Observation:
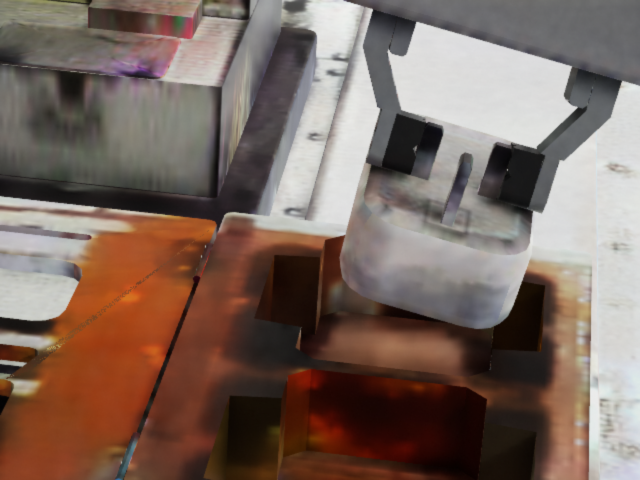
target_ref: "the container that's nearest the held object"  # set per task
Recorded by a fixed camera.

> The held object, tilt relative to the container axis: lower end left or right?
Left

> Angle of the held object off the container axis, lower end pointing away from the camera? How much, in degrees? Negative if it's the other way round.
3

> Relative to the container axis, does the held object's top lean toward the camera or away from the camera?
Toward

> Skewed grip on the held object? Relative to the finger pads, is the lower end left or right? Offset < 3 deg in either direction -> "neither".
neither
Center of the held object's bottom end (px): (428, 256)
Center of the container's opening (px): (404, 301)
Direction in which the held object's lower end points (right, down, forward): [-0.24, 0.82, 0.51]
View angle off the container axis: 61 deg
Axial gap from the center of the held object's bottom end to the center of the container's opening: 1.74 cm
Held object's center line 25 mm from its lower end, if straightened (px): (435, 186)
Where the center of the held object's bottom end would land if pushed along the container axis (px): (424, 302)
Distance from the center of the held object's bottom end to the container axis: 0.66 cm
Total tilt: 11 deg
